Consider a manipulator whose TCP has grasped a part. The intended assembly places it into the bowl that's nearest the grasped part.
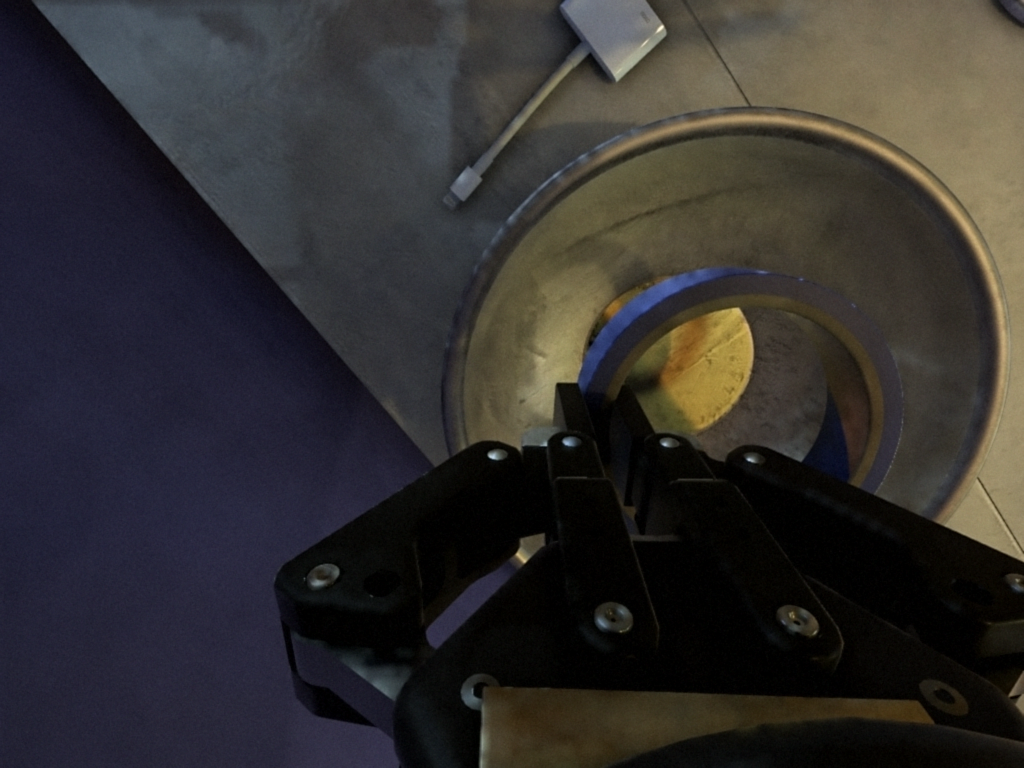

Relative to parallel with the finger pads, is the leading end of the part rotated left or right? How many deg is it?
3.3° right
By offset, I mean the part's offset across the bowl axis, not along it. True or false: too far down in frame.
False
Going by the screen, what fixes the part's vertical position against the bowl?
Bring it lower
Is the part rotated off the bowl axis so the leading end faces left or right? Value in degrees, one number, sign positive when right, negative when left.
-0.4
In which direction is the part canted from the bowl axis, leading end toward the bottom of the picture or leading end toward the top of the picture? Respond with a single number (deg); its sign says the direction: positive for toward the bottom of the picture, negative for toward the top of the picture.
-0.2
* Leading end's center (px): [712, 408]
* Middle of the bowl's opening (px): [714, 410]
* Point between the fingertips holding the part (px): [590, 411]
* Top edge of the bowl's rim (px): [747, 123]
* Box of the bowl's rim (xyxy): [455, 125, 996, 626]
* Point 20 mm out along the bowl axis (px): [734, 431]
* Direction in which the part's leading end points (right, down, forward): [0.05, -0.28, 0.96]
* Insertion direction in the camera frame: [0.06, -0.28, 0.96]
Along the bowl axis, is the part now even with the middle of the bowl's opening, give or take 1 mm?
No
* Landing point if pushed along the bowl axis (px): [704, 400]
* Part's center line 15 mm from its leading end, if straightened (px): [726, 423]
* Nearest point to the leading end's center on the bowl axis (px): [722, 419]
